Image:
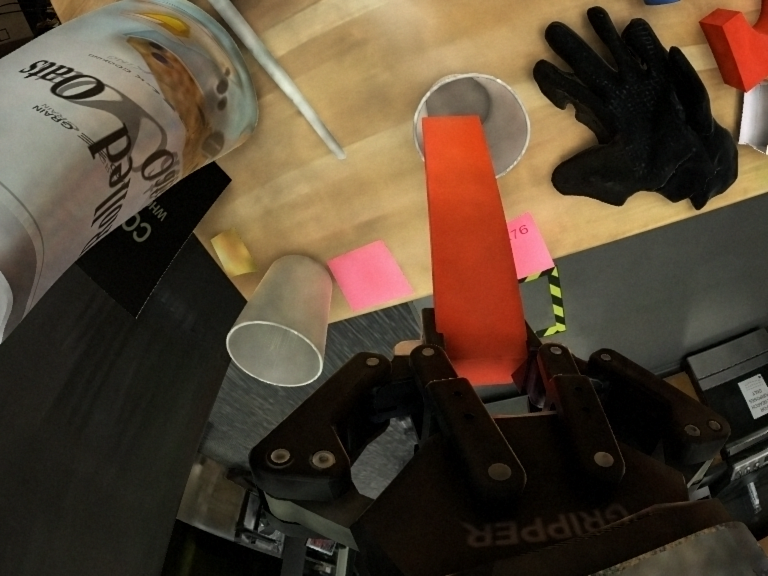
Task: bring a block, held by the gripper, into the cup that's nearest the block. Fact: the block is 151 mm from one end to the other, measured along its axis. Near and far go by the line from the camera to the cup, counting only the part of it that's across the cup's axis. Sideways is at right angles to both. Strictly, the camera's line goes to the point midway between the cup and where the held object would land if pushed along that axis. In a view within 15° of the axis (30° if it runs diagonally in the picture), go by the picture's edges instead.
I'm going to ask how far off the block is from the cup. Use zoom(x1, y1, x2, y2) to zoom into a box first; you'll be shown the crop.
zoom(310, 50, 640, 380)
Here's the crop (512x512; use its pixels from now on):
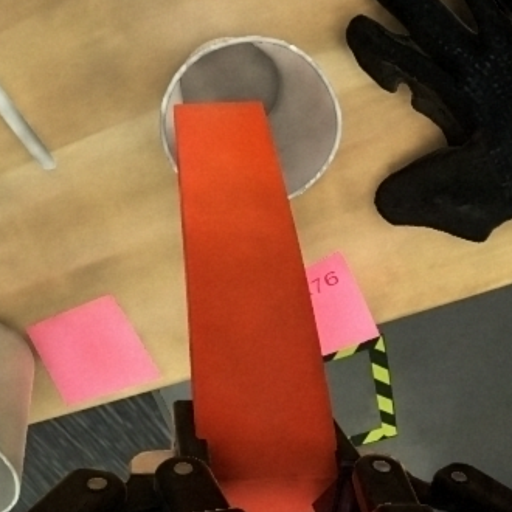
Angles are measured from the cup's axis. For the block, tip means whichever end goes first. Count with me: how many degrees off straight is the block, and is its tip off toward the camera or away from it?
19 degrees, toward the camera.
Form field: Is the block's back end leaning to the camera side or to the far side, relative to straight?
The back end leans 19° to the far side.
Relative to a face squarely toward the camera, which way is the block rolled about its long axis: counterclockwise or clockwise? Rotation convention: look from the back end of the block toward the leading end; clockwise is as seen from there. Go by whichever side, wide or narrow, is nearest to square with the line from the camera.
Clockwise
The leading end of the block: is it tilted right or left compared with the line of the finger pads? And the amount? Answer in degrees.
0°
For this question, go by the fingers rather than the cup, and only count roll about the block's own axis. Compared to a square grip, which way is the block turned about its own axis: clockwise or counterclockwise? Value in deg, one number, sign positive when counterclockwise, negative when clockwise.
6
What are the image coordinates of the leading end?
[217, 137]
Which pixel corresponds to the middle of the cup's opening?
[253, 127]
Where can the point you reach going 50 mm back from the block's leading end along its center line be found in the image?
[231, 222]
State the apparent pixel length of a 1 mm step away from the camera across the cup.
2.2
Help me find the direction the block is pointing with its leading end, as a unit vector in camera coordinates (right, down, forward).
[0.02, -0.87, 0.50]
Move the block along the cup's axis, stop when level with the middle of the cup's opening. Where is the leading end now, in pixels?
[216, 132]
